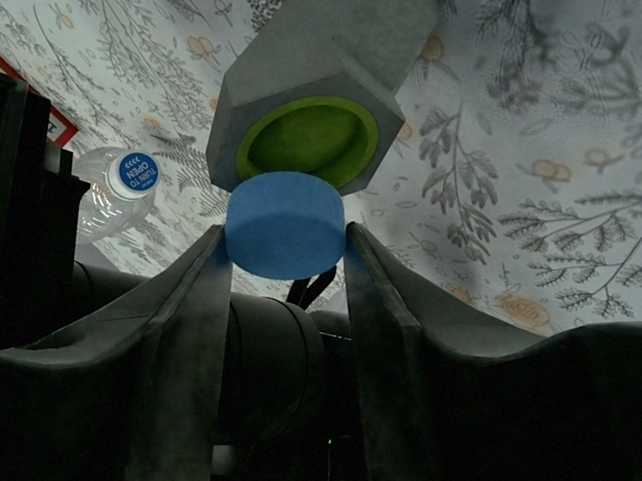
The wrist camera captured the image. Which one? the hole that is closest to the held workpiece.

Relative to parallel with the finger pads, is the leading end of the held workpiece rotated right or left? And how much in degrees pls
right, 1°
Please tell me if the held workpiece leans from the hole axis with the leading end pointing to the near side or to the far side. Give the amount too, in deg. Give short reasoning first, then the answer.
Leading end at (285, 209)
10 mm back along its center line: (285, 238)
If it were straight, that would be at (293, 238)
The difference has a component of 1.3 px to the near side
At about 2.06 px/mm, that's 1.3 / 2.06 = 0.6 mm
Its back end leans asin(0.6 / 10) = 3° that way, so its leading end points to the far side
So: far side, 3°
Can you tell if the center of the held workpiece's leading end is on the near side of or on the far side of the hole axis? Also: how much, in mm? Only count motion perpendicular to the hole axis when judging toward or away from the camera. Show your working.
Leading end at (285, 209), hole at (308, 153)
Gap along the axis ≈ 11.5 mm
Pushed straight in, it lands at (277, 179)
Its miss has a component of 15.2 px to the far side
Scale that way ≈ 2.28 px/mm
Offset = 15.2 / 2.28 = 6.7 mm
So: far side, 6.7 mm
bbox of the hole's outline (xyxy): [246, 105, 367, 194]
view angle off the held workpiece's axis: 52°
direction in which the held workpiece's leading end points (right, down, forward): [0.00, -0.79, 0.62]
